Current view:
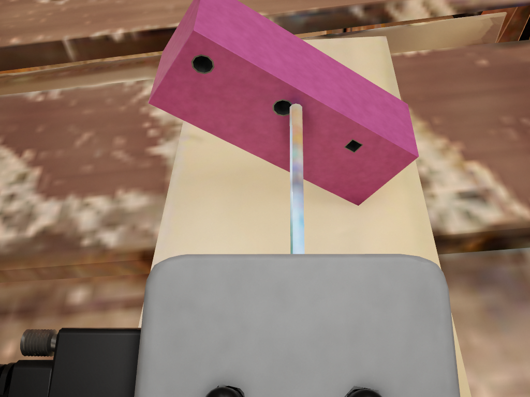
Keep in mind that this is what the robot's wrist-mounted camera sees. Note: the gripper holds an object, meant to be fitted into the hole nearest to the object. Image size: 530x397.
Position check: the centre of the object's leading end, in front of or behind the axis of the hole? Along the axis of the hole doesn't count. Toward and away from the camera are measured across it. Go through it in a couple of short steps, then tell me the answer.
Leading end at (295, 106), hole at (283, 107)
Gap along the axis ≈ 1.3 mm
Pushed straight in, it lands at (295, 104)
Its miss has a component of 3.6 px toward the viewer
Scale that way ≈ 1.56 px/mm
Offset = 3.6 / 1.56 = 2.3 mm
=> in front
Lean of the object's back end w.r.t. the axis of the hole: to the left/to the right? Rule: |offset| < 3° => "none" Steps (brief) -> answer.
Leading end at (295, 106)
50 mm back along its center line: (296, 185)
If it were straight, that would be at (295, 178)
The difference has a component of 1.1 px to the right
At about 2.26 px/mm, that's 1.1 / 2.26 = 0.5 mm
Its back end leans asin(0.5 / 50) = 1° that way, so its leading end points to the left
=> none
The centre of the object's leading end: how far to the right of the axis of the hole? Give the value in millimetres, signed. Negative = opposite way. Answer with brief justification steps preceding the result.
Leading end at (295, 106), hole at (283, 107)
Gap along the axis ≈ 1.3 mm
Pushed straight in, it lands at (295, 104)
Its miss has a component of 12.9 px to the right
Scale that way ≈ 1.98 px/mm
Offset = 12.9 / 1.98 = 6.5 mm
=> 6.5
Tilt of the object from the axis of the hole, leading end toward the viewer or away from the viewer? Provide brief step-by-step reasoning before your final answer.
Leading end at (295, 106)
50 mm back along its center line: (296, 185)
If it were straight, that would be at (295, 178)
The difference has a component of 7.8 px away from the viewer
At about 1.54 px/mm, that's 7.8 / 1.54 = 5.1 mm
Its back end leans asin(5.1 / 50) = 6° that way, so its leading end points toward the viewer
=> toward
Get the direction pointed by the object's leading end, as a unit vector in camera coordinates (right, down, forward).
[0.03, -0.81, 0.58]
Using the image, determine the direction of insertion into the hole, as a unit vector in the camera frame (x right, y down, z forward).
[0.04, -0.75, 0.66]
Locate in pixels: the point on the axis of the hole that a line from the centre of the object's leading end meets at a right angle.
(282, 109)
